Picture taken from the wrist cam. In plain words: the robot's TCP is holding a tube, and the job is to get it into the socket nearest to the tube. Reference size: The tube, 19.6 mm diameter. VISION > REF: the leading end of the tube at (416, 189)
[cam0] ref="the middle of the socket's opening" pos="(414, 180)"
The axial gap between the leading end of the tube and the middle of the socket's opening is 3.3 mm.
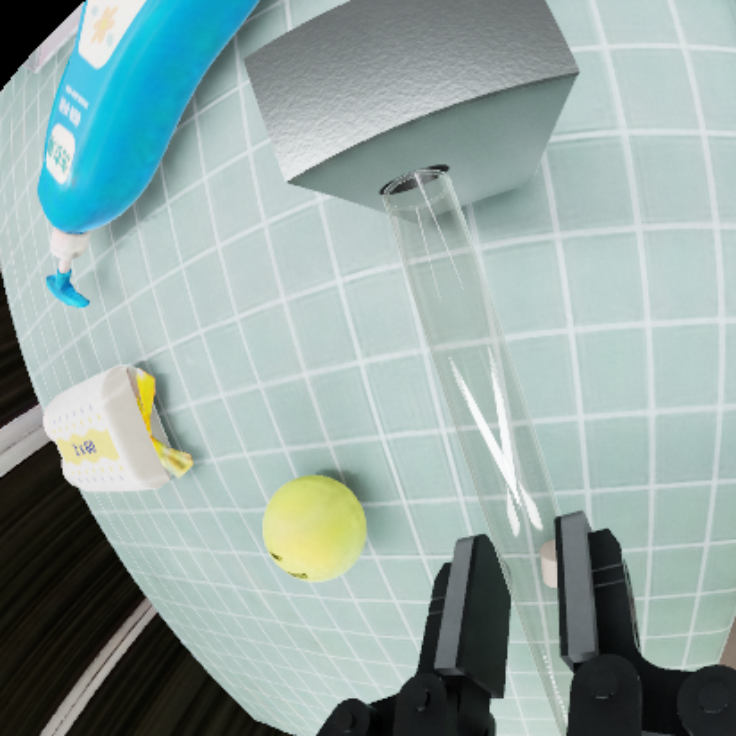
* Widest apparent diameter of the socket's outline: 75 px
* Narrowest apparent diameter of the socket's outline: 16 px
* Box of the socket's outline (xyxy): [379, 164, 449, 195]
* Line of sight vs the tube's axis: 58°
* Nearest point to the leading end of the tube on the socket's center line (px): (418, 190)
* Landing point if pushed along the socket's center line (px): (412, 179)
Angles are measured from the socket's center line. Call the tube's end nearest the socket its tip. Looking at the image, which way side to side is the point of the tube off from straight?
Right
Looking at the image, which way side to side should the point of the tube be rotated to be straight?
Left
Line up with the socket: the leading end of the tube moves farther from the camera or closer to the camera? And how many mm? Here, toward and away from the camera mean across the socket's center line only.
Unclear from this view: somewhere between 5.0 mm closer and 5.0 mm farther. I'd look again from closer, or from another side.
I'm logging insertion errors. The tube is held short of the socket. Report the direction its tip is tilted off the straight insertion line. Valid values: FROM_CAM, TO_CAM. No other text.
FROM_CAM
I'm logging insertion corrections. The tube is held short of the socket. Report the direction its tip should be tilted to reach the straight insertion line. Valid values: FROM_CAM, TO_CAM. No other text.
TO_CAM
